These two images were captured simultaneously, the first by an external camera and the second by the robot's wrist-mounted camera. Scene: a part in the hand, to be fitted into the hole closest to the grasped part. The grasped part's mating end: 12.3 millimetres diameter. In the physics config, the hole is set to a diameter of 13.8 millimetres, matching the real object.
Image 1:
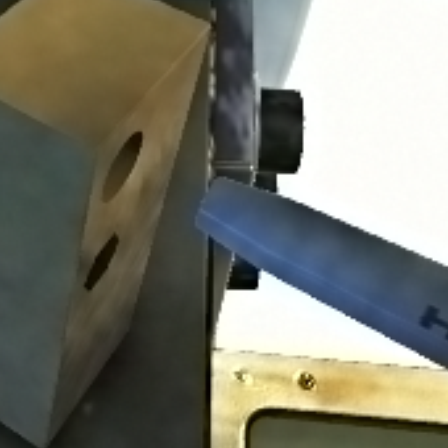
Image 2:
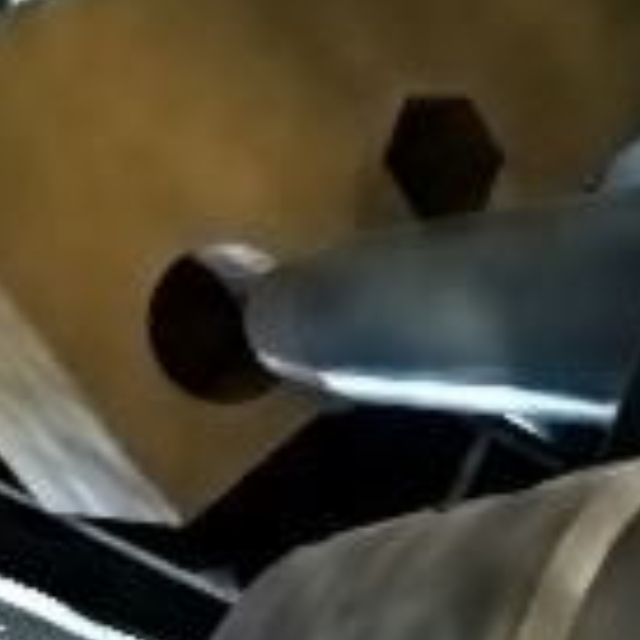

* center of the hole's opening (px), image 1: [122, 167]
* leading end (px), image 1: [207, 201]
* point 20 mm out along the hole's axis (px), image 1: [228, 222]
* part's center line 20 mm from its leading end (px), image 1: [323, 257]
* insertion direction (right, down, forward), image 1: [-0.83, -0.43, 0.34]
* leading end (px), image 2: [300, 318]
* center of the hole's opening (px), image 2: [228, 323]
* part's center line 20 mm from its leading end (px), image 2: [433, 314]
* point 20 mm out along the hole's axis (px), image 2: [348, 313]
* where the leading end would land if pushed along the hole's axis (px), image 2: [210, 326]
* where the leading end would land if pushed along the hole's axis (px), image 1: [125, 158]
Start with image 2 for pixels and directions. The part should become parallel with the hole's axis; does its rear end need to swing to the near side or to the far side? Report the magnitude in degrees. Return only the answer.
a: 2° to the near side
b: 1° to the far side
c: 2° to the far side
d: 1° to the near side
c
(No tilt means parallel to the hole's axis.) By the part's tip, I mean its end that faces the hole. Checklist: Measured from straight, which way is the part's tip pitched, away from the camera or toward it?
The tip is pitched 2° away from the camera.
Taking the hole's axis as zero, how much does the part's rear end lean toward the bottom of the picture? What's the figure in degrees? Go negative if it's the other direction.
1
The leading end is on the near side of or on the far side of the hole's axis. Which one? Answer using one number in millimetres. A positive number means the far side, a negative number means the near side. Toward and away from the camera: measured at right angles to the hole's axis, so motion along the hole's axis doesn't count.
-2
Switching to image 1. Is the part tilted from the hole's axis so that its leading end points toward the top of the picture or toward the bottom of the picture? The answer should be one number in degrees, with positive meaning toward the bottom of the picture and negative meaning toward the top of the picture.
2
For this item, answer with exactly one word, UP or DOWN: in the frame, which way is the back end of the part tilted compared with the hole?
UP
